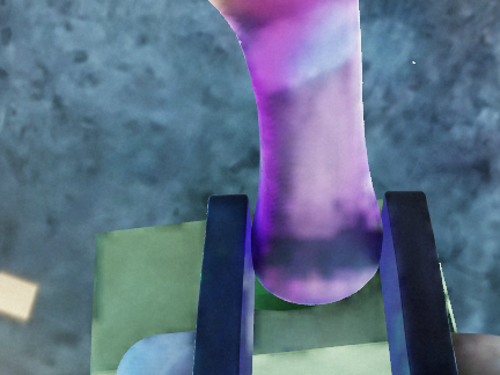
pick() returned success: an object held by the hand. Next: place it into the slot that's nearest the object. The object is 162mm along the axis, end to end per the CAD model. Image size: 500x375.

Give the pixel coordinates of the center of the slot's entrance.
[292, 280]

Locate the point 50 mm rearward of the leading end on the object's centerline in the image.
[311, 170]

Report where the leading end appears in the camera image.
[321, 286]

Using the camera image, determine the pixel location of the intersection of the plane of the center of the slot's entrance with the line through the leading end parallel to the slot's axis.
[321, 298]

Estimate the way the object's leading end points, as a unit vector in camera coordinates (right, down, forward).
[0.14, 0.48, 0.87]

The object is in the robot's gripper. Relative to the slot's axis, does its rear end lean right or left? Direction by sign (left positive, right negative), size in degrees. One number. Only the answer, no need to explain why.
1

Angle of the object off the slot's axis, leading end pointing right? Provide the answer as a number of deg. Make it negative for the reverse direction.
1

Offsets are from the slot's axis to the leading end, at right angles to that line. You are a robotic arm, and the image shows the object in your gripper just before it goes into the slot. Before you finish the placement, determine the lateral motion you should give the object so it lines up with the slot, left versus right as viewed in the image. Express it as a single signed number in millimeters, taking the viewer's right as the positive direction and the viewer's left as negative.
-5.6 mm

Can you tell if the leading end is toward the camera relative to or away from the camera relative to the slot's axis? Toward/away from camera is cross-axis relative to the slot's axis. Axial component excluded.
Toward

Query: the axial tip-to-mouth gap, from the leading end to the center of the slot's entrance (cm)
0.55 cm

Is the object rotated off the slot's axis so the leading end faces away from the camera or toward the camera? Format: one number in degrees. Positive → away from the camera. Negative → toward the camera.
7

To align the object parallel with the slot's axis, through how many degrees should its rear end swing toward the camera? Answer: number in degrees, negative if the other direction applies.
-7
